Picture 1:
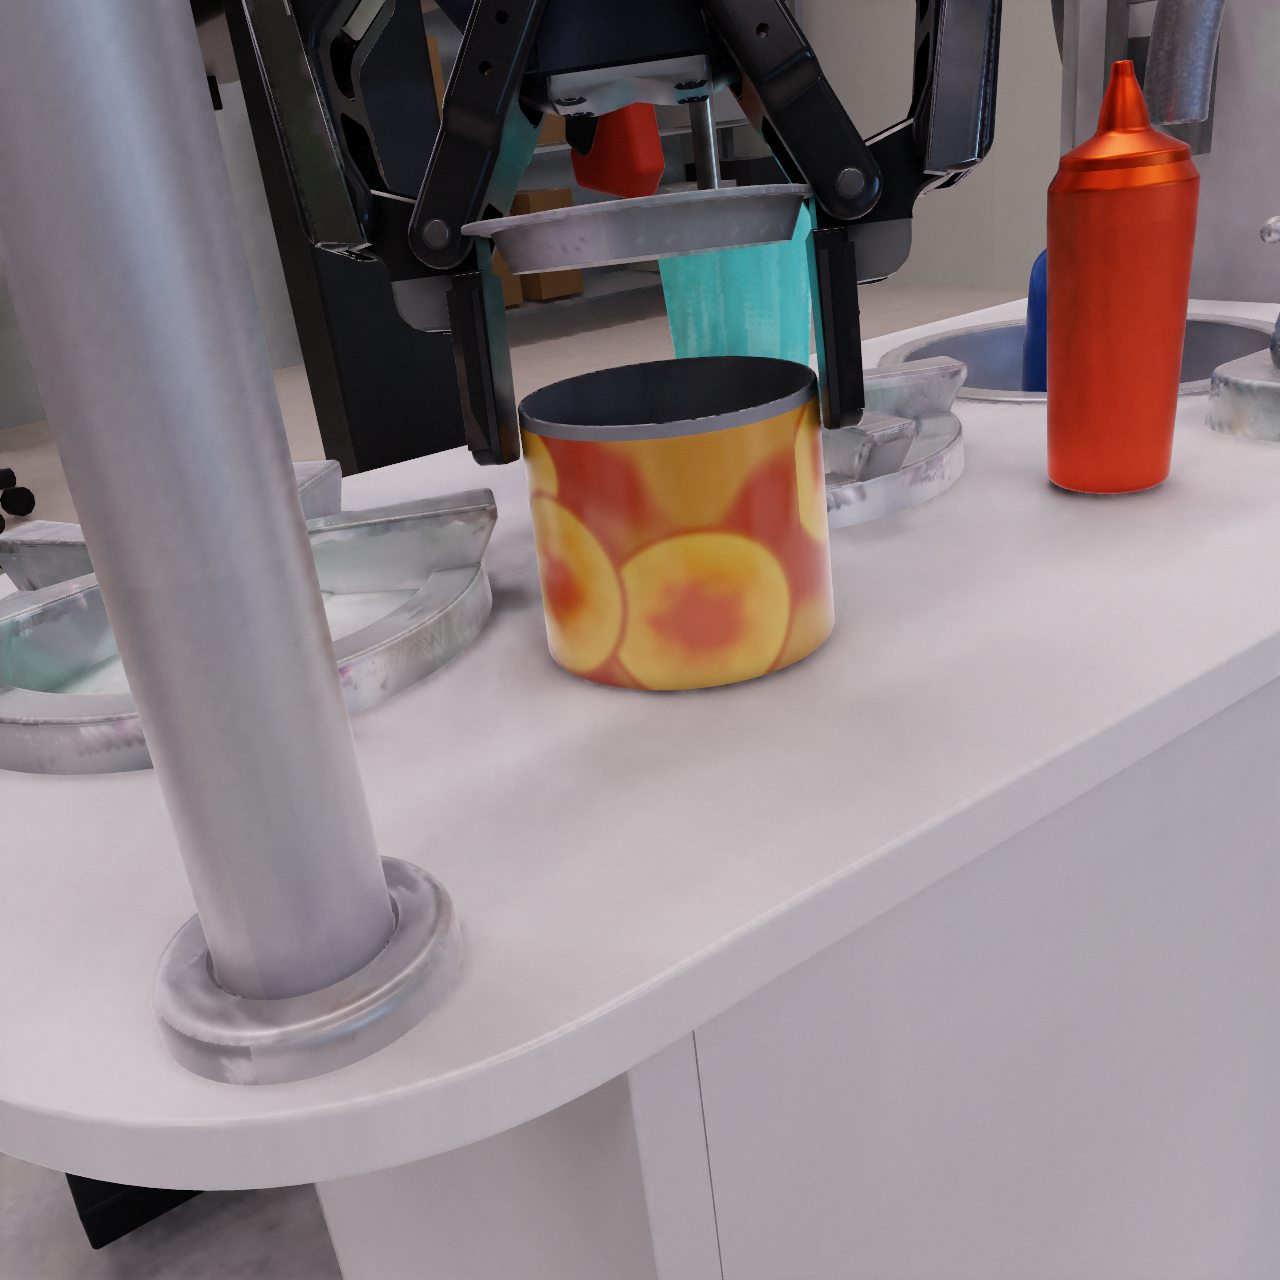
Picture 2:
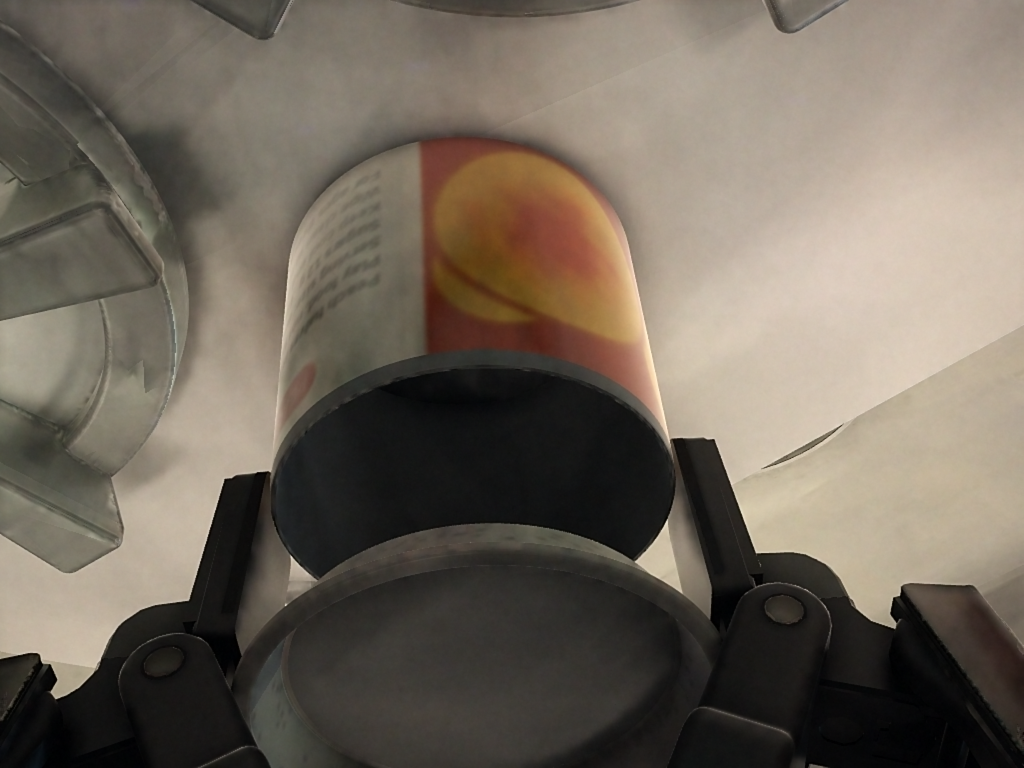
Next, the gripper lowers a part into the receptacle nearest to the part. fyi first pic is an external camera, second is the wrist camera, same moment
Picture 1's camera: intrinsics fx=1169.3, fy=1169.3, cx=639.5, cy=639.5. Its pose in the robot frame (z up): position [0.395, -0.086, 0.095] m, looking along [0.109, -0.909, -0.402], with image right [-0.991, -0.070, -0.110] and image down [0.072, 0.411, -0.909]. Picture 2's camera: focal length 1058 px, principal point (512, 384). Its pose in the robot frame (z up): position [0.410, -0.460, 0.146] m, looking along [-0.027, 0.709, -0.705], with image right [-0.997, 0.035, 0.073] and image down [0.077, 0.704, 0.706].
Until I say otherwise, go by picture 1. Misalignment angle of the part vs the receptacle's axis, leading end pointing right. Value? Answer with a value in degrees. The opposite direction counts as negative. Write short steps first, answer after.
Leading end at (650, 257)
10 mm back along its center line: (645, 204)
If it were straight, that would be at (645, 204)
The difference has a component of 0.3 px left
At about 5.11 px/mm, that's 0.3 / 5.11 = 0.1 mm
Its tail end leans asin(0.1 / 10) = 1° that way, so its leading end points right
Answer: 1

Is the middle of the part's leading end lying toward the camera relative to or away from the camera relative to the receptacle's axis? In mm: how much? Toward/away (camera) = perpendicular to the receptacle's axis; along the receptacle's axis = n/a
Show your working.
Picture 1: leading end at (650, 257), receptacle at (665, 388)
Picture 2: leading end at (483, 665), receptacle at (475, 509)
Let g be the gap along the axis, d the offset away from picture 1's camera, and s the offset to the right in picture 1
s ≈ -0.4 mm
In picture 1 it looks 25.5 mm out along the axis: 0.98 g + 0.2 d = 25.5
In picture 2 it looks 21.4 mm out along the axis: 0.79 g - 0.62 d - 0.06 s = 21.4
Solving: g = 26.2 mm, d = -1.0 mm
Answer: Toward, 1.0 mm

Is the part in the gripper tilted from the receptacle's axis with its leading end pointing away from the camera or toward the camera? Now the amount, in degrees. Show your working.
If it were straight, the part would be seen about 84° from end-on
It's seen about 91° from end-on
Its tail end leans 91 - 84 = 7° away from the camera, so its leading end points toward the camera
Answer: Toward, 7°
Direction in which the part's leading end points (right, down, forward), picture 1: [0.11, 0.95, 0.29]
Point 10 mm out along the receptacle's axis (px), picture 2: (478, 562)
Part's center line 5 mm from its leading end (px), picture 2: (484, 696)
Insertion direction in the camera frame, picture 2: [-0.07, -0.71, 0.70]
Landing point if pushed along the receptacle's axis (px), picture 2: (474, 514)
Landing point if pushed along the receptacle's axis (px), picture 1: (664, 389)
